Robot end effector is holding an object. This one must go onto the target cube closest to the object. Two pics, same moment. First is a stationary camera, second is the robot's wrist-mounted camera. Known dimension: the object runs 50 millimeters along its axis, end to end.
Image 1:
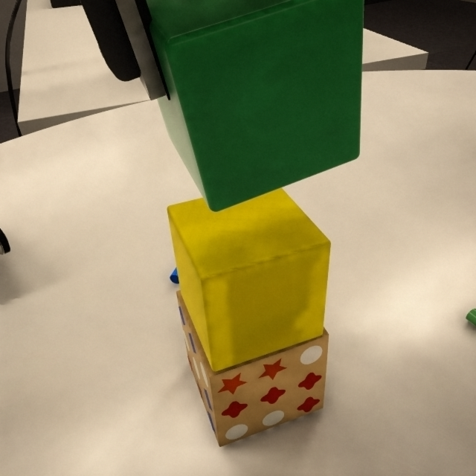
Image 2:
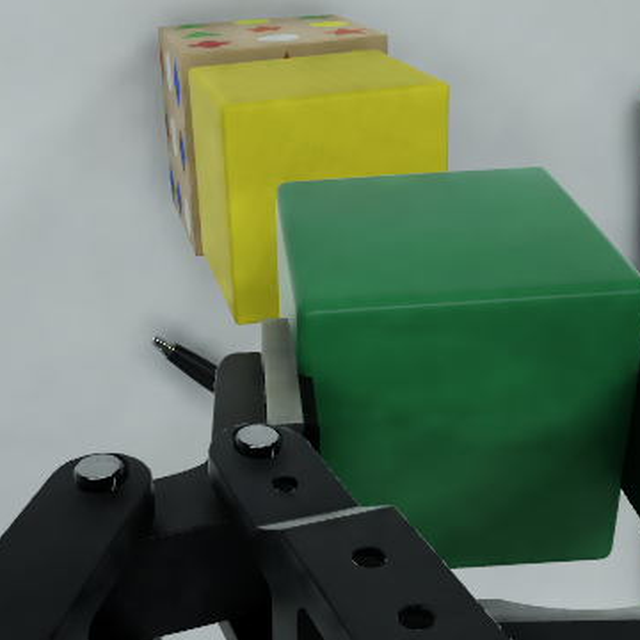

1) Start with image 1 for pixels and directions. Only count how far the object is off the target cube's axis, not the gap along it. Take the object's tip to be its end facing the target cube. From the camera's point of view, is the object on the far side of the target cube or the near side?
The near side
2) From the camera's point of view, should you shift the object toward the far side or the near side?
The far side
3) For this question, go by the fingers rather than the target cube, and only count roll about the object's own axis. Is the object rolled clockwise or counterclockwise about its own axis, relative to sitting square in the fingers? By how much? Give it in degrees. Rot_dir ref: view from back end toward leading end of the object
Counterclockwise, 2 degrees
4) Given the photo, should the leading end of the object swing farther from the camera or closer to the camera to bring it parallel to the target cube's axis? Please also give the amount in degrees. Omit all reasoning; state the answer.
Closer, 7 degrees
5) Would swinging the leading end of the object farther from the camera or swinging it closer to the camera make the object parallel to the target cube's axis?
Closer
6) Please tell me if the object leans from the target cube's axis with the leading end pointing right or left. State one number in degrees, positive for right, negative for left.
7
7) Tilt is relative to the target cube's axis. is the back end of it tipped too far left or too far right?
left
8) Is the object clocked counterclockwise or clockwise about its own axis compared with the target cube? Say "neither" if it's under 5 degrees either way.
neither
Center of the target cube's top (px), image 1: (243, 221)
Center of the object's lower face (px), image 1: (257, 148)
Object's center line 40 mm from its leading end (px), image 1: (238, 24)
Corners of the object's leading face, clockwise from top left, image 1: (169, 138), (291, 96), (362, 159), (212, 217)
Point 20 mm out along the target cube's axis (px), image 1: (241, 175)
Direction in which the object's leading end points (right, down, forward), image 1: [0.16, 0.71, 0.69]
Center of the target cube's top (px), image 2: (340, 208)
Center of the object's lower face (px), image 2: (407, 292)
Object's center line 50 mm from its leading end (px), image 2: (468, 444)
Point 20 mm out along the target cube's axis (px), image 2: (368, 237)
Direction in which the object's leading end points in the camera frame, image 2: [-0.03, -0.46, 0.89]
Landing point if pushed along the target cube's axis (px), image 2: (357, 238)
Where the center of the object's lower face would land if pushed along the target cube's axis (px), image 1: (259, 229)
